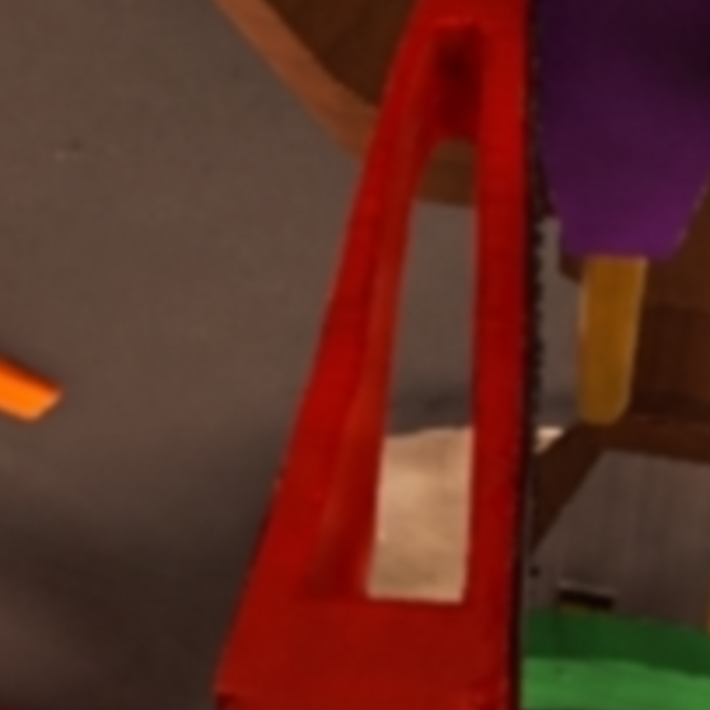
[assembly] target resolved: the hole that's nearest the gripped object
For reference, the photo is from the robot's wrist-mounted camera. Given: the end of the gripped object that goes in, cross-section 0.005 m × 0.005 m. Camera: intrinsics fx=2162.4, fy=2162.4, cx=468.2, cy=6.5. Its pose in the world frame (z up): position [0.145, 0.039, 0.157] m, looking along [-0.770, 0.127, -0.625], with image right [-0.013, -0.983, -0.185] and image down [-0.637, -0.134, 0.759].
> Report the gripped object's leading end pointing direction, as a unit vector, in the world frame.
[-1.00, 0.02, -0.06]

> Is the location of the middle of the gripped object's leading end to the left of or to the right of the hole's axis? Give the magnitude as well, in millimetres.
0 mm

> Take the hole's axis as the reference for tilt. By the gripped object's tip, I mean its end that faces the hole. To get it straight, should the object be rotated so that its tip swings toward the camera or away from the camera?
Toward the camera

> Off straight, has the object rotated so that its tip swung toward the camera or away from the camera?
Away from the camera

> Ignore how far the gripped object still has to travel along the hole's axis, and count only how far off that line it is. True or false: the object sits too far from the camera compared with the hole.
True

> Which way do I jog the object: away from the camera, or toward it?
toward

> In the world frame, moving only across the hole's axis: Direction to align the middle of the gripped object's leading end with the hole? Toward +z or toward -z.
+z

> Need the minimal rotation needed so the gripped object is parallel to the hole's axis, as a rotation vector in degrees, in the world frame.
[0, 4, 1]

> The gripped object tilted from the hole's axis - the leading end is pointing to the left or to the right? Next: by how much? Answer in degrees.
1 degree left

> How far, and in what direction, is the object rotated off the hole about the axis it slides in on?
7 degrees counterclockwise
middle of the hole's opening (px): [583, 615]
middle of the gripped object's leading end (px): [599, 403]
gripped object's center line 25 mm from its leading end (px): [613, 279]
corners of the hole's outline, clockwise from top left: [560, 584], [615, 594], [607, 646], [551, 636]
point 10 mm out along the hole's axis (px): [586, 574]
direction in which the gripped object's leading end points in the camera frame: [0.00, 0.58, 0.81]
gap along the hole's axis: 31 mm
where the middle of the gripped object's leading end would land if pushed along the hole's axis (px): [589, 545]
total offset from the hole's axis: 8 mm
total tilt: 4 degrees
